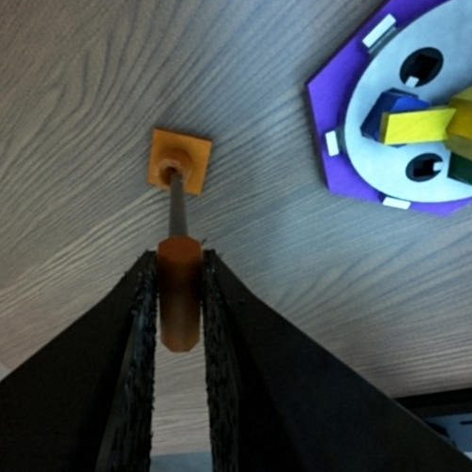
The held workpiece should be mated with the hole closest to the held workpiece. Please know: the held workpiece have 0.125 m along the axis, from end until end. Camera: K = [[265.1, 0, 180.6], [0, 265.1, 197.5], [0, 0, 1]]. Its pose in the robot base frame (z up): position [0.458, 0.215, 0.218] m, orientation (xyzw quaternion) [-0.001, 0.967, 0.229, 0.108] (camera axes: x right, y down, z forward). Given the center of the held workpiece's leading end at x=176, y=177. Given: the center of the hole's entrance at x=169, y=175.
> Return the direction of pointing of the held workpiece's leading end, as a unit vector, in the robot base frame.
[0.23, 0.04, -0.97]
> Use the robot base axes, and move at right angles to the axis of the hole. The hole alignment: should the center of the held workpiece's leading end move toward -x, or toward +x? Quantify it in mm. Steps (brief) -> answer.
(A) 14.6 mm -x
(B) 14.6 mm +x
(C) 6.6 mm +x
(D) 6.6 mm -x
Move to the right ≈ -6.6 mm, along [-1.00, 0.05, 0.00]
Move toward the bottom of the picture ≈ 0.2 mm, along [0.05, 1.00, 0.00]
x: -6.6 × -1.0 + 0.2 × 0.05 = 6.6 mm
Answer: C
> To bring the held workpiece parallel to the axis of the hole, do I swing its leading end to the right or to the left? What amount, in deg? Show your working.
Leading end at x=176, y=177
50 mm back along its center line: x=177, y=207
If it were straight, that would be at x=157, y=210
The difference has a component of 19.6 px to the right
At about 1.69 px/mm, that's 19.6 / 1.69 = 11.6 mm
Its back end leans asin(11.6 / 50) = 13° that way, so its leading end points to the left
Answer: Right, 13°
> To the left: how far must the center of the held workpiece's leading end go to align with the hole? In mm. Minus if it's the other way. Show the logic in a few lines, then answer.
Leading end at x=176, y=177, hole at x=169, y=175
Gap along the axis ≈ 3.5 mm
Pushed straight in, it lands at x=177, y=176
Its miss has a component of 8.5 px to the right
Scale that way ≈ 1.28 px/mm
Offset = 8.5 / 1.28 = 6.6 mm
Answer: 6.6
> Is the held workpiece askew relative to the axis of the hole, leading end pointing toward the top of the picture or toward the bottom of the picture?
Down
